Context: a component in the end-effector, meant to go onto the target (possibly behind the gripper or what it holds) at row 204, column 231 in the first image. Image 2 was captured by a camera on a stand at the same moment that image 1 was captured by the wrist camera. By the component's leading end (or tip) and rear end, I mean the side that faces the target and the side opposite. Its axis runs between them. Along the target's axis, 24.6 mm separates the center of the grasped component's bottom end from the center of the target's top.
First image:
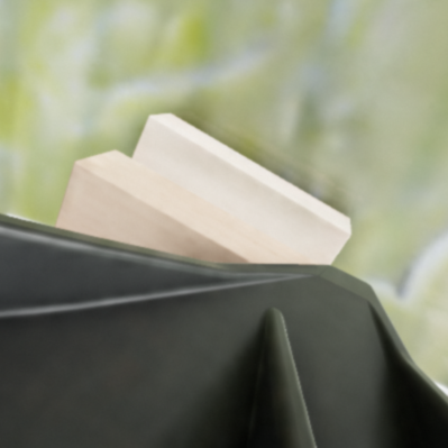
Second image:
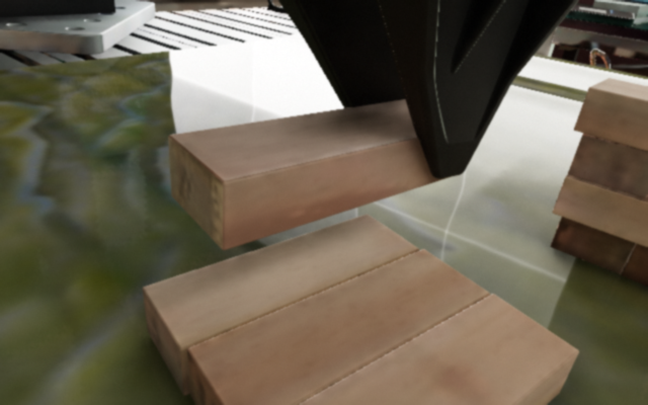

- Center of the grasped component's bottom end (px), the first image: (222, 257)
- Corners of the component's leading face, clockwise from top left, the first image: (115, 148), (377, 295), (327, 362), (89, 224)
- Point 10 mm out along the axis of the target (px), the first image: (221, 214)
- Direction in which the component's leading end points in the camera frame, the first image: [0.21, -0.25, 0.94]
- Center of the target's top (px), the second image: (295, 265)
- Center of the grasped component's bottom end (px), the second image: (333, 184)
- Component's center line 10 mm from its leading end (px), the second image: (338, 147)
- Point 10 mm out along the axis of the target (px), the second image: (297, 235)
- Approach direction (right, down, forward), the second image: [-0.09, 0.87, 0.48]
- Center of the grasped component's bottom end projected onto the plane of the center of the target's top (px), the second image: (324, 263)
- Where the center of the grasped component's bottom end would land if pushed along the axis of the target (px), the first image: (247, 224)
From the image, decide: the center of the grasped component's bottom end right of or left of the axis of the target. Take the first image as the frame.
Right
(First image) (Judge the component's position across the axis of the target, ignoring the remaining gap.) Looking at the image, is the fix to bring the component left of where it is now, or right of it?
The fix is to bring it left.
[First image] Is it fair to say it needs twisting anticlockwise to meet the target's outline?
No
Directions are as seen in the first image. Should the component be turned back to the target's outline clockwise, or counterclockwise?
clockwise
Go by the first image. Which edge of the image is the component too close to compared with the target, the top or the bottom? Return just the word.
bottom
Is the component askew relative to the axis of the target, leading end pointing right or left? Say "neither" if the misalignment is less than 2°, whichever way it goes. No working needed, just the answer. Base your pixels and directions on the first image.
neither
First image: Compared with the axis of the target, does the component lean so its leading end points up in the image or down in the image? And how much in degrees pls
1° up
